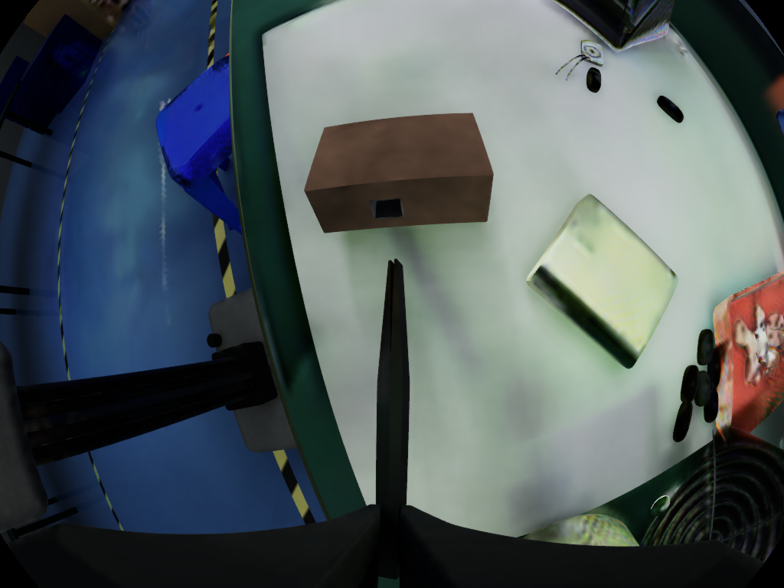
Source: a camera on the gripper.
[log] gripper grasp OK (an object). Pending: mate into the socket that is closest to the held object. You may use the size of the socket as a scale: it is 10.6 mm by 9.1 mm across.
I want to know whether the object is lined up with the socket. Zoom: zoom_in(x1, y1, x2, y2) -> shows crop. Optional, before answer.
zoom_in(300, 90, 560, 350)
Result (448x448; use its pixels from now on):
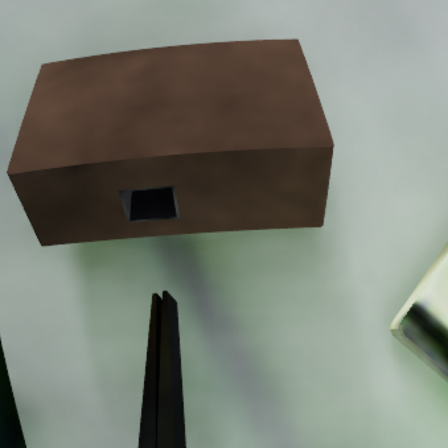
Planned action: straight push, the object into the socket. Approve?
No. Tilt the object's back end 5.2 deg nearer to the camera, pivoting on its leading end. Roll it 16.9 deg clockwise, as seen from its back end. Shift the object 3 mm to the left and 4 mm further from the camera. Then push it straight in.
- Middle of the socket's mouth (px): (150, 204)
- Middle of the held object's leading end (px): (165, 297)
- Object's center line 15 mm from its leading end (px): (163, 375)
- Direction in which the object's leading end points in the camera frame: [0.02, -0.91, 0.41]
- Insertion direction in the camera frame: [0.02, -0.87, 0.49]
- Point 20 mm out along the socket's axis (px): (146, 278)
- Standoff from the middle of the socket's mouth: 27 mm
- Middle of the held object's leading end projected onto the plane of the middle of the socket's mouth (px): (166, 192)
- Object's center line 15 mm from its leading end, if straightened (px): (163, 371)
